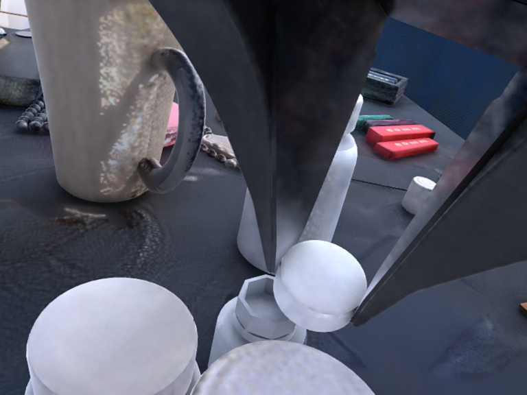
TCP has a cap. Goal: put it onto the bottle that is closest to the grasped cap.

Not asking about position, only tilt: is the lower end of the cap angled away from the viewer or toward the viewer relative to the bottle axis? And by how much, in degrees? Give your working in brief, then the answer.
If it were straight, the cap would be seen about 49° from end-on
It's seen about 36° from end-on
Its upper end leans 49 - 36 = 13° toward the viewer, so its lower end points away from the viewer
Answer: 13° away

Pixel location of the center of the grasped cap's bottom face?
[314, 294]

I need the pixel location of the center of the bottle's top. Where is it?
[271, 297]

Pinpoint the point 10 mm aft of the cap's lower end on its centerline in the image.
[322, 275]

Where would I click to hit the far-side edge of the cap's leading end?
[323, 262]

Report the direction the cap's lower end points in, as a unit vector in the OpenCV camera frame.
[-0.17, 0.70, 0.69]

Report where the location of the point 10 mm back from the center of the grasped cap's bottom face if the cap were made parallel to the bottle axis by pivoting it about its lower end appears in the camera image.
[322, 270]

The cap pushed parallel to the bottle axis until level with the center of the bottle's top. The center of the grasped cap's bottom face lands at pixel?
[308, 312]
